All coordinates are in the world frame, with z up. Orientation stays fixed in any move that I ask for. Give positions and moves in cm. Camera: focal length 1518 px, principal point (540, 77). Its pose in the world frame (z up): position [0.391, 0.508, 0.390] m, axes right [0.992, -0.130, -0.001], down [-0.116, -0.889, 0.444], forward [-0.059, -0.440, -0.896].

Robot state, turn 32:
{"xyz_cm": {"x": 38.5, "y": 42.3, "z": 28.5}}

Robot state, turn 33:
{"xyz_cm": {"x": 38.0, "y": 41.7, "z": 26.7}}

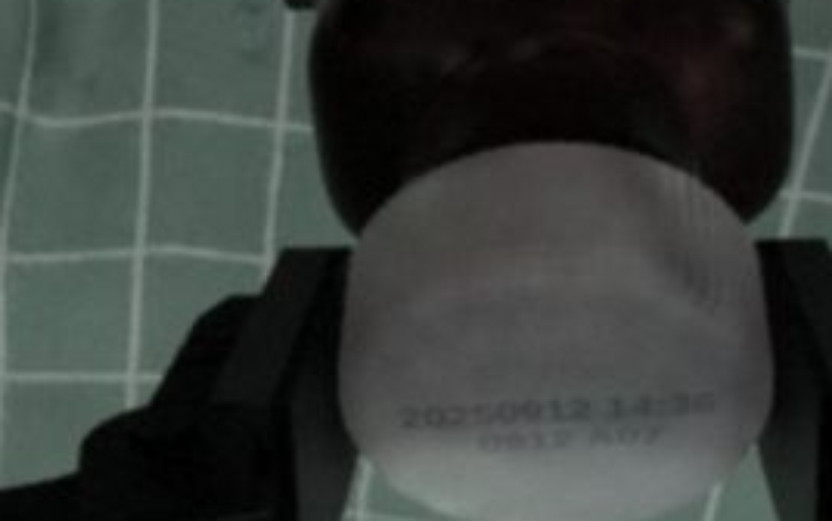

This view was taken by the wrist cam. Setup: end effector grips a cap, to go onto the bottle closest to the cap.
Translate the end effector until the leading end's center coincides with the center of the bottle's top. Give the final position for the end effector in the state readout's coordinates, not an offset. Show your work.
Now at {"x": 38.0, "y": 41.7, "z": 26.7}
Move by {"x": 0.0, "y": -0.3, "z": -0.9}
x: 38.0 + 0.0 = 38.0
y: 41.7 - 0.3 = 41.4
z: 26.7 - 0.9 = 25.8
Answer: {"x": 38.0, "y": 41.4, "z": 25.8}

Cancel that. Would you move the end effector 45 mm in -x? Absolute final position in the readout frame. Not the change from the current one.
{"x": 33.5, "y": 41.7, "z": 26.7}
